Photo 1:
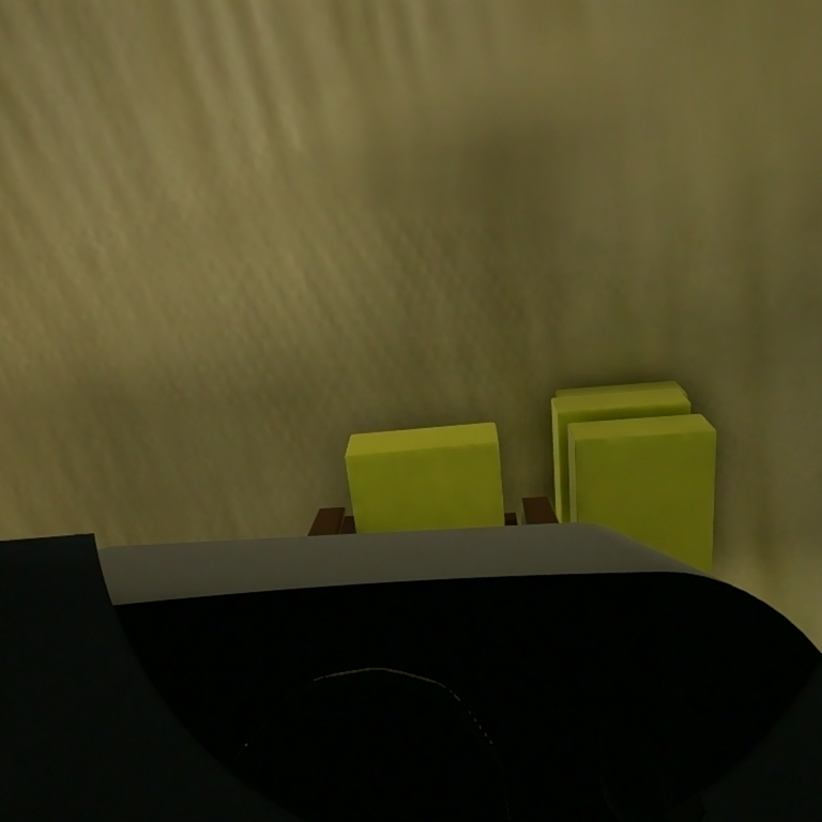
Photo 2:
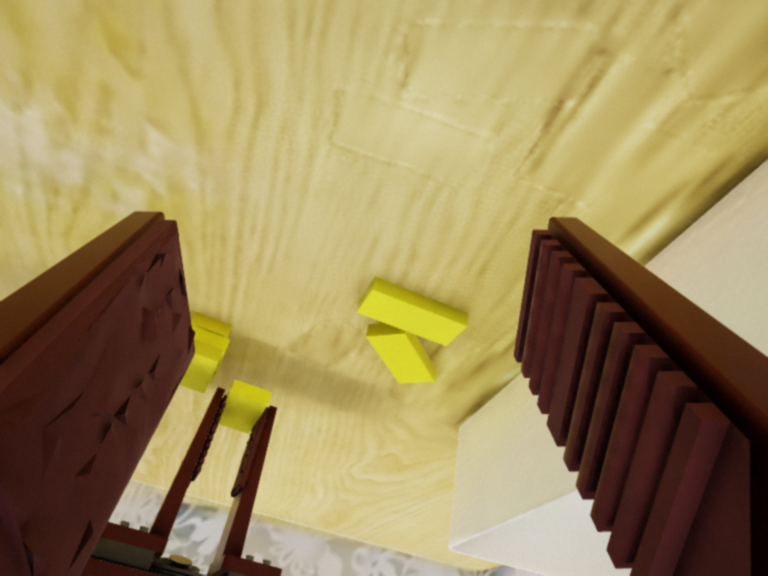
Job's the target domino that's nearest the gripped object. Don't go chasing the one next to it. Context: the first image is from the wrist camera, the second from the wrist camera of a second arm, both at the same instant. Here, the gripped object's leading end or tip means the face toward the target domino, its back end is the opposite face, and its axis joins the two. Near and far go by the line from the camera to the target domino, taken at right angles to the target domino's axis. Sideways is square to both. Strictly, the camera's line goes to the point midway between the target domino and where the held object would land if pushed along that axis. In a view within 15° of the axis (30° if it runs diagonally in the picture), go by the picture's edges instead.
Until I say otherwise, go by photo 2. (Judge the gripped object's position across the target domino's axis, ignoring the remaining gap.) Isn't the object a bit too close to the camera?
No
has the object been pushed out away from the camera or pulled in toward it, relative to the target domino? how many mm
pushed out away from the camera, 6.4 mm
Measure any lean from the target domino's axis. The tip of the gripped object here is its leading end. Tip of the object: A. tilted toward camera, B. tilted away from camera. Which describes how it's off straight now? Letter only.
B
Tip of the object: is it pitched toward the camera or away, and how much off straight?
Away, 2°
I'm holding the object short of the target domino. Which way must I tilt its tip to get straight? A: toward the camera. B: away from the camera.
A
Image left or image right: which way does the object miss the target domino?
Image right
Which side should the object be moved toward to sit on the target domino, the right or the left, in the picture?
left
